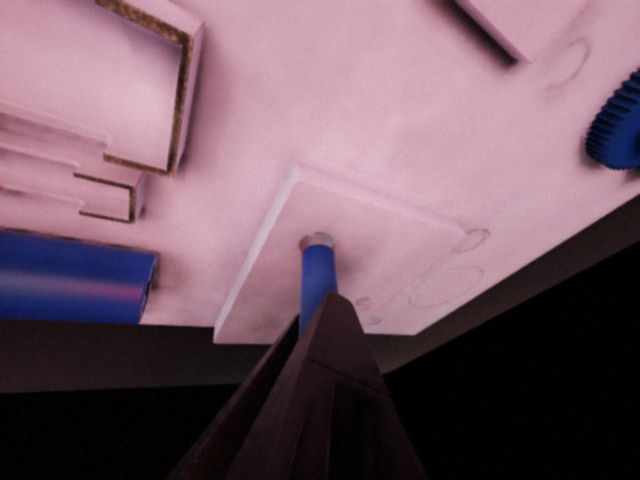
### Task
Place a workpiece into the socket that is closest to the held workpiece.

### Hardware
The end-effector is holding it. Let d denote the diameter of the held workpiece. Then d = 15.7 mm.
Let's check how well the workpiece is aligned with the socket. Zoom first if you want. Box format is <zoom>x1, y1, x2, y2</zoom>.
<zoom>260, 210, 380, 330</zoom>
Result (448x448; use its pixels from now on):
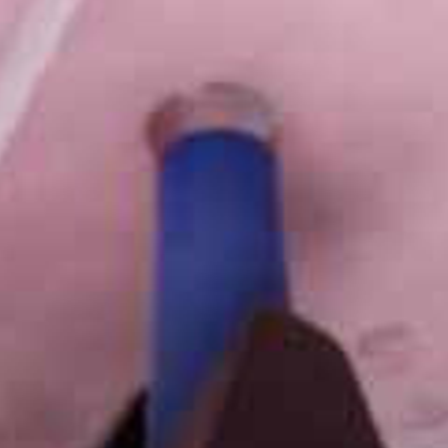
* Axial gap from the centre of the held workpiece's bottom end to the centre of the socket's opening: 7.2 mm
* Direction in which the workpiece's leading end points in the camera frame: [-0.03, -0.70, 0.71]
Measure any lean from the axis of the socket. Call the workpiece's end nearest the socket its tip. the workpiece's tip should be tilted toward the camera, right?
yes
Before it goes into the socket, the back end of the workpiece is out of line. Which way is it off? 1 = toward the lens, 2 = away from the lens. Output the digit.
1
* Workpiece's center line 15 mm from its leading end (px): (221, 267)
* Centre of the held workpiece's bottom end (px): (218, 169)
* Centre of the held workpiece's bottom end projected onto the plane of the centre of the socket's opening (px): (208, 126)
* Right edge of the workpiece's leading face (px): (280, 162)
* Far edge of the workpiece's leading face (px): (226, 209)
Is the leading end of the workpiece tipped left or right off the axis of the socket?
Right
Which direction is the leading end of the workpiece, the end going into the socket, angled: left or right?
right
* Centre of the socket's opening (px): (209, 128)
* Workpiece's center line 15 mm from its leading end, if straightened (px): (241, 270)
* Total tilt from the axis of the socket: 10°
